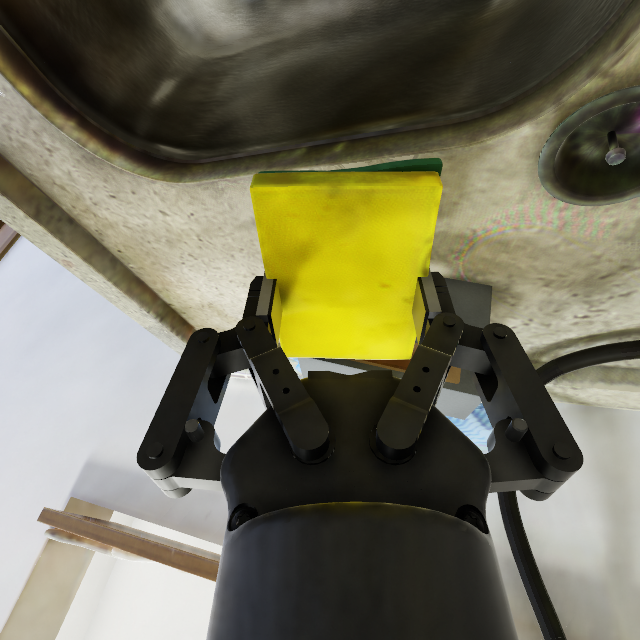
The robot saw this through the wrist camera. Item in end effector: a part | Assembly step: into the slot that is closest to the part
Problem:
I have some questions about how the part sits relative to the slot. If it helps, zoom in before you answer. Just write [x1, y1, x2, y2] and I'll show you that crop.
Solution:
[180, 100, 500, 420]
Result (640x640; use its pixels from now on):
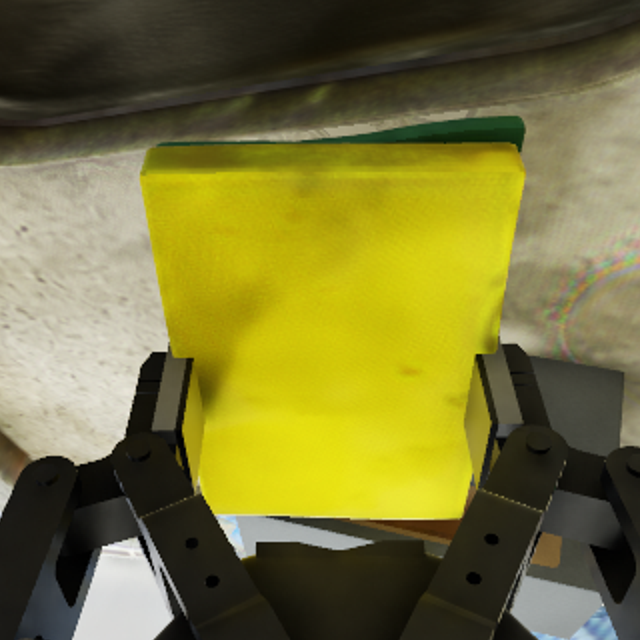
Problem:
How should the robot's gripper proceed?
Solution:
Swing the part's tail end 13° to the near side, pivoting on its leading end. Twist it 13° clockwise, as seen from its tail end. Move the part 24.5 mm right and 8.8 mm to the far side. Then guide it straight in.
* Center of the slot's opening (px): (411, 505)
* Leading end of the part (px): (331, 499)
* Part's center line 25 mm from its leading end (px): (331, 442)
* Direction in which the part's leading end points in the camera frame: [0.05, 0.68, 0.73]
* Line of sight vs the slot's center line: 26°
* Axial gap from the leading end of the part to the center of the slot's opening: 16.7 mm
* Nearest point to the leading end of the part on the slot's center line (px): (416, 481)
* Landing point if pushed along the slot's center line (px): (332, 522)
